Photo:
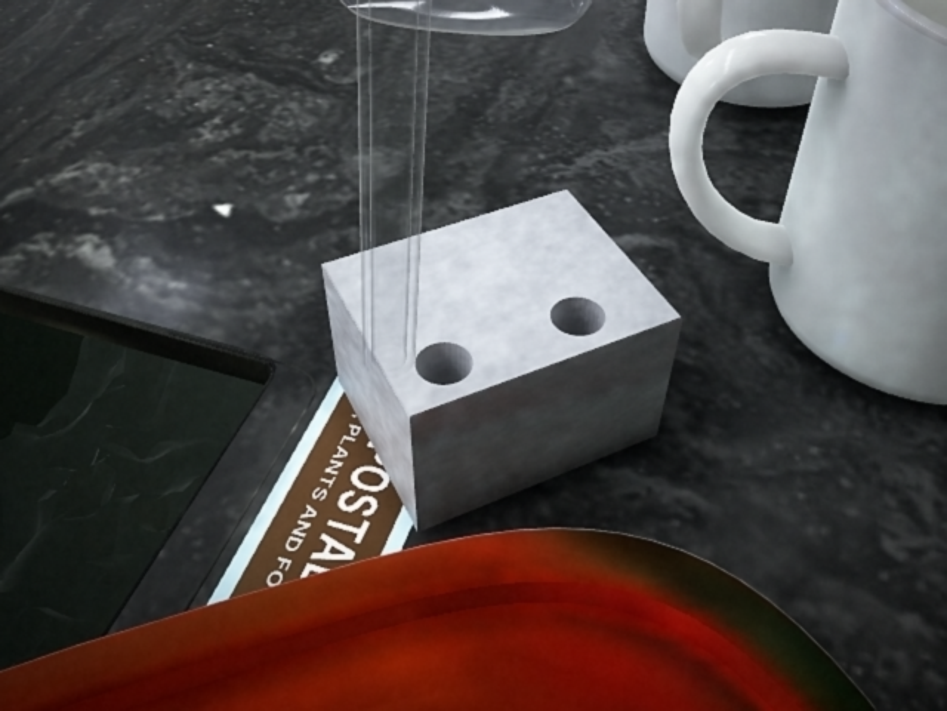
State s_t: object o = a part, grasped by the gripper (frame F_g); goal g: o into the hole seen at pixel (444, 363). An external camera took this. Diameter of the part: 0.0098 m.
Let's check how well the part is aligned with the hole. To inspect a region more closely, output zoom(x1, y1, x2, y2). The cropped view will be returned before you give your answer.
zoom(290, 190, 540, 440)
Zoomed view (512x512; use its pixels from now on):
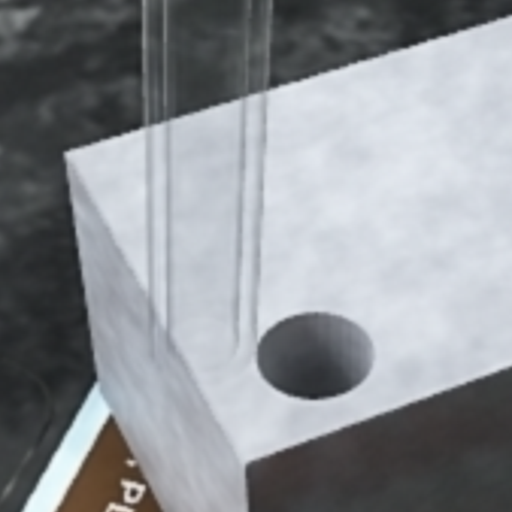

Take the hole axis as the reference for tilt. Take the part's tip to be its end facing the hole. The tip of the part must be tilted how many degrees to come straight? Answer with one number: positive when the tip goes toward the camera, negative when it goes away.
+3°

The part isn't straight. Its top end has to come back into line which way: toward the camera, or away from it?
away

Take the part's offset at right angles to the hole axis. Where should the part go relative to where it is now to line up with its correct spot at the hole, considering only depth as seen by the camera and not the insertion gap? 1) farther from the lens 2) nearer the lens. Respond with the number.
1

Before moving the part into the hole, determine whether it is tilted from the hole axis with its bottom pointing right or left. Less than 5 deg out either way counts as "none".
none

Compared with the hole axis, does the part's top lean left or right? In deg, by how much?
Right, 4 deg

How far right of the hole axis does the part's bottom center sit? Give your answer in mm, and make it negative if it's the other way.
-10

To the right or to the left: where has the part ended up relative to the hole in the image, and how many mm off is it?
To the left, 10 mm
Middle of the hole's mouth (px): [315, 355]
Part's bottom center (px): [202, 344]
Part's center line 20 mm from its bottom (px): [204, 190]
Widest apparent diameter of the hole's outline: 119 px
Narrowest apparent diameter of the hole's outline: 87 px
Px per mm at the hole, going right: 10.6

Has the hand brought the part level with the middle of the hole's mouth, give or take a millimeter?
No
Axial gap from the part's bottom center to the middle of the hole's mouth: 4 mm
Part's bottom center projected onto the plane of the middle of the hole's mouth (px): [205, 375]
